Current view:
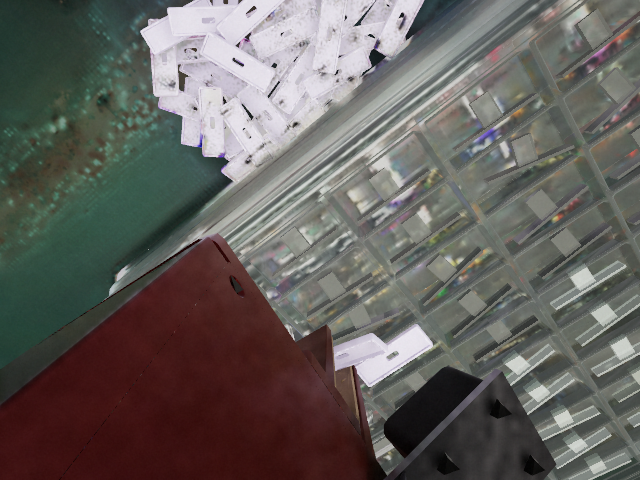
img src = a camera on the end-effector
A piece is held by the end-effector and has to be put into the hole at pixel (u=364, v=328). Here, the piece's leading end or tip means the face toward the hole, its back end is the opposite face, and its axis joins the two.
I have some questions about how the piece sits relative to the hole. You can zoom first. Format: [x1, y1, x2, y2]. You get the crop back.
[170, 210, 420, 460]
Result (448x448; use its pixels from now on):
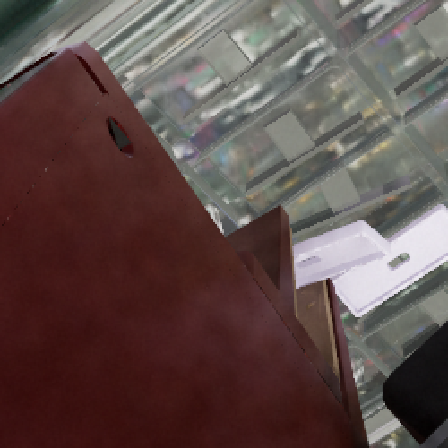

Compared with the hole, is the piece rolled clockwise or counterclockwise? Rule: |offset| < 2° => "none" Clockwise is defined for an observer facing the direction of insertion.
none

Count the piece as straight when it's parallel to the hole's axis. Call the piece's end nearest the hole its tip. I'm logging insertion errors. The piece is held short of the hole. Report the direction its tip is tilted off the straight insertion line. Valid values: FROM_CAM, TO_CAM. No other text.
TO_CAM

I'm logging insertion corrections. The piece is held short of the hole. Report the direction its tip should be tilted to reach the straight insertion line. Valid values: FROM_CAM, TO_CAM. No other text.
FROM_CAM

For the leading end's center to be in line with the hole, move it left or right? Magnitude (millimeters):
Right, 11.2 mm

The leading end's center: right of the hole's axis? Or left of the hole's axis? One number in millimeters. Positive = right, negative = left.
-11.2
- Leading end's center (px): (308, 255)
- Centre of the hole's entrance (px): (348, 212)
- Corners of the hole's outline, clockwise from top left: (253, 230), (394, 134), (444, 194), (306, 283)
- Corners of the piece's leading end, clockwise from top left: (228, 267), (362, 217), (392, 243), (260, 288)
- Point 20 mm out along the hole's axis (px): (362, 267)
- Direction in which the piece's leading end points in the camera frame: [0.03, -0.71, 0.71]
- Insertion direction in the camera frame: [-0.05, -0.40, 0.92]
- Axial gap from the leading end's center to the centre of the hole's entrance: 14.4 mm
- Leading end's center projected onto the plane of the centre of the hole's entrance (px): (302, 217)
